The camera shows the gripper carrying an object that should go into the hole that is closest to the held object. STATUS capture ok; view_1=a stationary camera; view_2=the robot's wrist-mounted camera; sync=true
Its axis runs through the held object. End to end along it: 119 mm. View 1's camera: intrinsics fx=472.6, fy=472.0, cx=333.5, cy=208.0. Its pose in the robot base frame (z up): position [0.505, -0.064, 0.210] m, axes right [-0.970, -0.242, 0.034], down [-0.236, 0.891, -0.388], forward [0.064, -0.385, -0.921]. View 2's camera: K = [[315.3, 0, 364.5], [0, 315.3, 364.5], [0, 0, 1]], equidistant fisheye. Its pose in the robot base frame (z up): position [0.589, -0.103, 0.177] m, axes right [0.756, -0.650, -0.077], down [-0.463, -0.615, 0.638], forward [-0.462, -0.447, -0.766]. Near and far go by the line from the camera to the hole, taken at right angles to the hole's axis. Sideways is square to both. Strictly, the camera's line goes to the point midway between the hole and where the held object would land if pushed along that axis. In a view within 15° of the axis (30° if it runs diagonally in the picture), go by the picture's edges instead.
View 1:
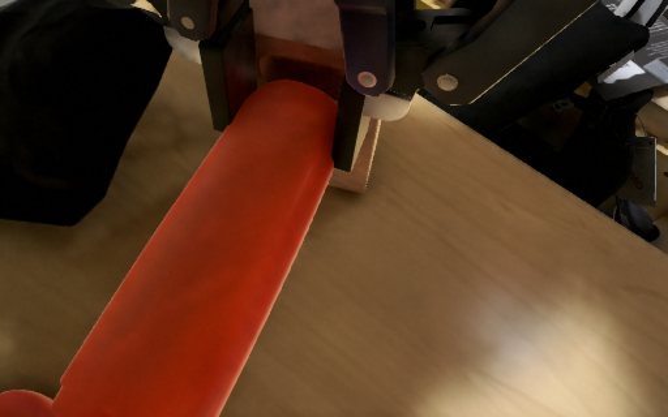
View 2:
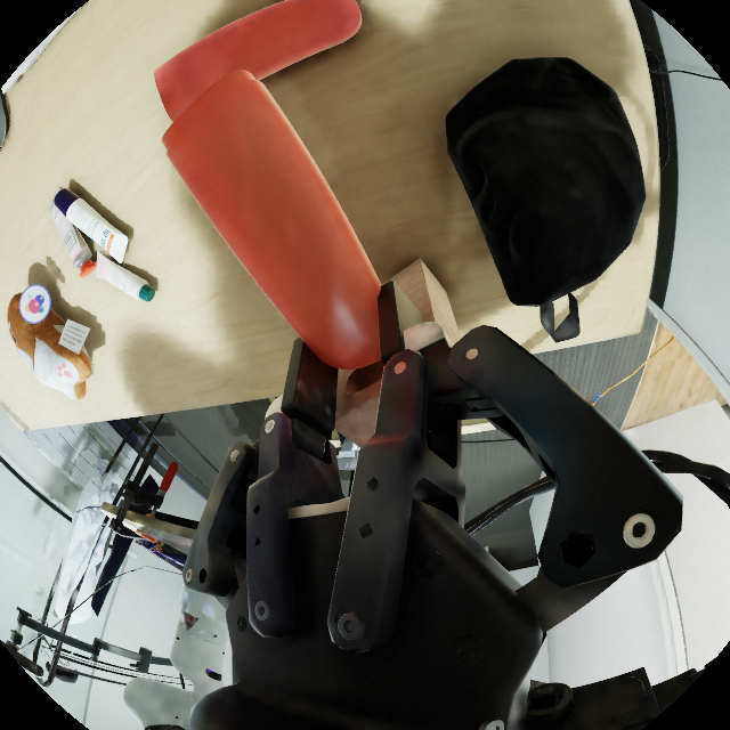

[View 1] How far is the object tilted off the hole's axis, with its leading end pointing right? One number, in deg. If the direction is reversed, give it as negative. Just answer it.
10

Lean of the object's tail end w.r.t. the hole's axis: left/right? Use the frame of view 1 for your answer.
left

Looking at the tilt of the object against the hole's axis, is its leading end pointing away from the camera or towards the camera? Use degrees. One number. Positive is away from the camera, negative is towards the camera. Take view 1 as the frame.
-6

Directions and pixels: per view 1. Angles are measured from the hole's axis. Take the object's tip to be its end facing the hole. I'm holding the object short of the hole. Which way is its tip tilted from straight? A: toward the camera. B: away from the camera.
A

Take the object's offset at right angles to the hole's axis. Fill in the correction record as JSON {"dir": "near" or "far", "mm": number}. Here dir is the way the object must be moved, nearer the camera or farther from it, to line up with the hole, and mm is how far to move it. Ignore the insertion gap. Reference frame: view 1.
{"dir": "near", "mm": 3.0}
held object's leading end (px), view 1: [312, 91]
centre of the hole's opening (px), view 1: [309, 78]
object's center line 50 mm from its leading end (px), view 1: [242, 216]
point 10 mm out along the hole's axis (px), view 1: [301, 102]
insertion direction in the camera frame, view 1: [0.24, -0.89, 0.38]
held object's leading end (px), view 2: [371, 359]
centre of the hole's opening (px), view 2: [377, 366]
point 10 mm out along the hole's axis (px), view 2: [361, 351]
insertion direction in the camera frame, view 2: [0.65, 0.61, 0.45]
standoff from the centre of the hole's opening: 0.24 cm
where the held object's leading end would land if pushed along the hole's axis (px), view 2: [375, 363]
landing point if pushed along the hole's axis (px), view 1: [314, 86]

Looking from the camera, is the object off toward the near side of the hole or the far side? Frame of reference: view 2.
Far side
